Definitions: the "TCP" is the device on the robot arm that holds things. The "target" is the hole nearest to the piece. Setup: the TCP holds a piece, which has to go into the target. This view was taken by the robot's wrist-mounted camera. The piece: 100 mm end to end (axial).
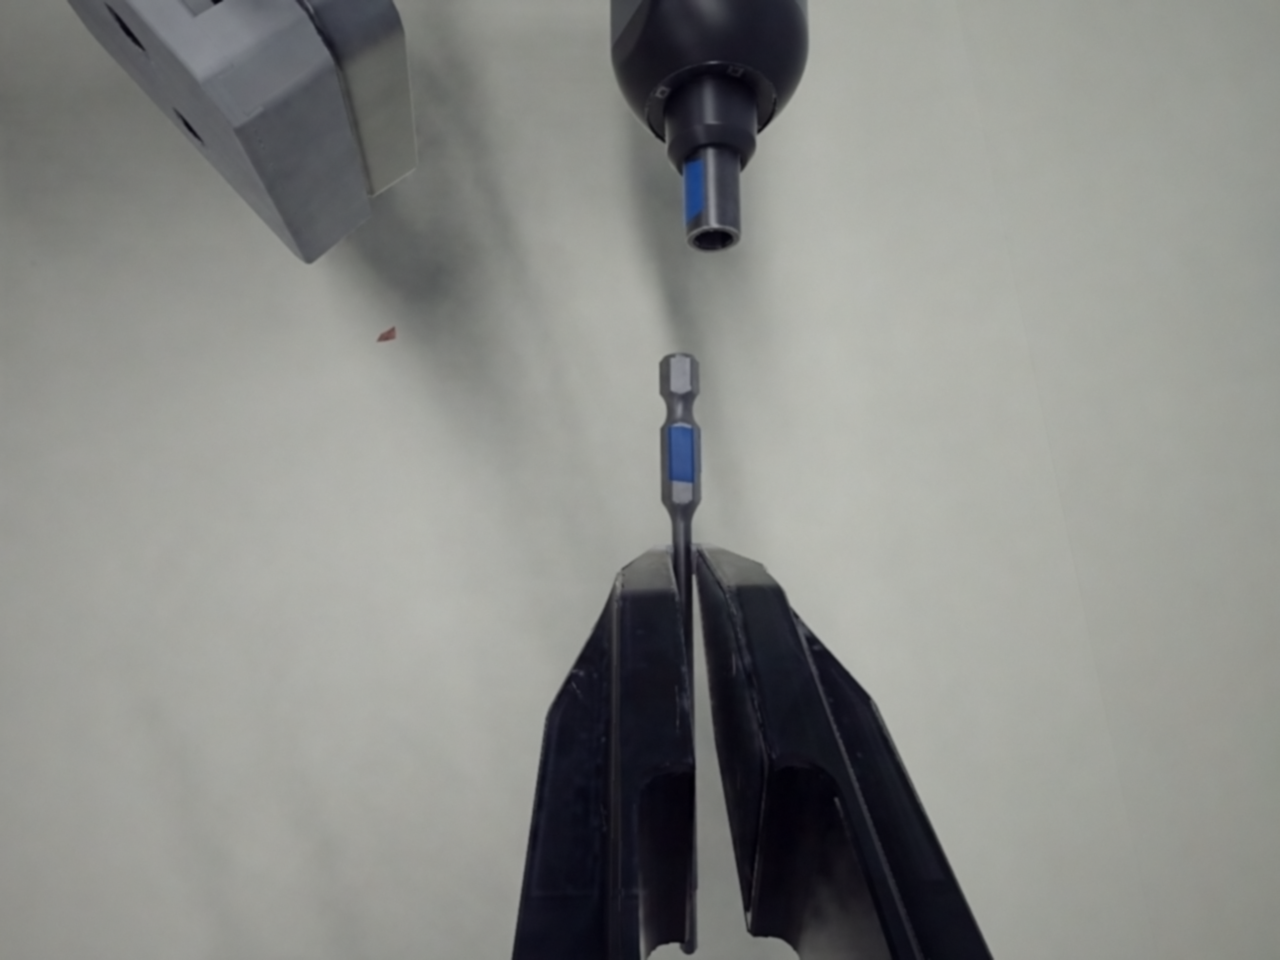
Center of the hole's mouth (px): (713, 240)
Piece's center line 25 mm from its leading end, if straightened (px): (681, 498)
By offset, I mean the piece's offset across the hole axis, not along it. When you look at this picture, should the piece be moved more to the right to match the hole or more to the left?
right
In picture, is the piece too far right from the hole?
No
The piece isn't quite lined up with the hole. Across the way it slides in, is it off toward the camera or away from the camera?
toward
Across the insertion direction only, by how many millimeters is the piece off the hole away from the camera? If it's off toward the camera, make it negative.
-1.7 mm
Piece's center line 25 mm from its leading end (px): (681, 498)
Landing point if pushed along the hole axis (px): (676, 238)
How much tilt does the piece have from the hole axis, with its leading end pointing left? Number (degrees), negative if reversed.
0
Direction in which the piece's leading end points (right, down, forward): [-0.01, -1.00, 0.06]
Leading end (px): (678, 356)
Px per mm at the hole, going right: 5.6
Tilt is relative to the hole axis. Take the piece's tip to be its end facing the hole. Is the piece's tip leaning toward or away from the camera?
It's leaning toward the camera.
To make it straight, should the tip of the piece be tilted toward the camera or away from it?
The tip should be tilted 2° away from the camera.
